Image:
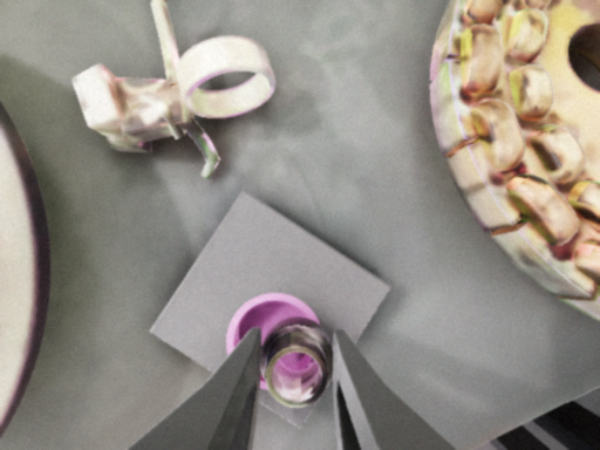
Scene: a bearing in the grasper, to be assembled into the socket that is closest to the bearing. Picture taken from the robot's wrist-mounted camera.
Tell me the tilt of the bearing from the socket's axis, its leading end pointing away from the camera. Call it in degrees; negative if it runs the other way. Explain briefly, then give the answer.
Leading end at (297, 350)
10 mm back along its center line: (296, 363)
If it were straight, that would be at (297, 362)
The difference has a component of 0.8 px farther from the camera
At about 3.14 px/mm, that's 0.8 / 3.14 = 0.3 mm
Its rear end leans asin(0.3 / 10) = 2° that way, so its leading end points closer to the camera
Answer: -2
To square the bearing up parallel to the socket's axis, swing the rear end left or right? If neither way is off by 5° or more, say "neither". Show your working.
Leading end at (297, 350)
10 mm back along its center line: (296, 363)
If it were straight, that would be at (297, 362)
The difference has a component of 0.7 px left
At about 3.11 px/mm, that's 0.7 / 3.11 = 0.2 mm
Its rear end leans asin(0.2 / 10) = 1° that way, so its leading end points right
Answer: neither
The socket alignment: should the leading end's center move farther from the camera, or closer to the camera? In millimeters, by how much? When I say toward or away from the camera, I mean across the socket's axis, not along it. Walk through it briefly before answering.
Leading end at (297, 350), socket at (274, 341)
Gap along the axis ≈ 3.8 mm
Pushed straight in, it lands at (296, 347)
Its miss has a component of 4.6 px farther from the camera
Scale that way ≈ 2.76 px/mm
Offset = 4.6 / 2.76 = 1.7 mm
Answer: 1.7 mm closer
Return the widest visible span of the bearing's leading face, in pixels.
70
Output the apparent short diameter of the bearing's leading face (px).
69
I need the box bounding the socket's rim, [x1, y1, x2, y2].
[234, 300, 315, 382]
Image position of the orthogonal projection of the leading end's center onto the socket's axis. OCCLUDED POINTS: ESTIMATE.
(274, 345)
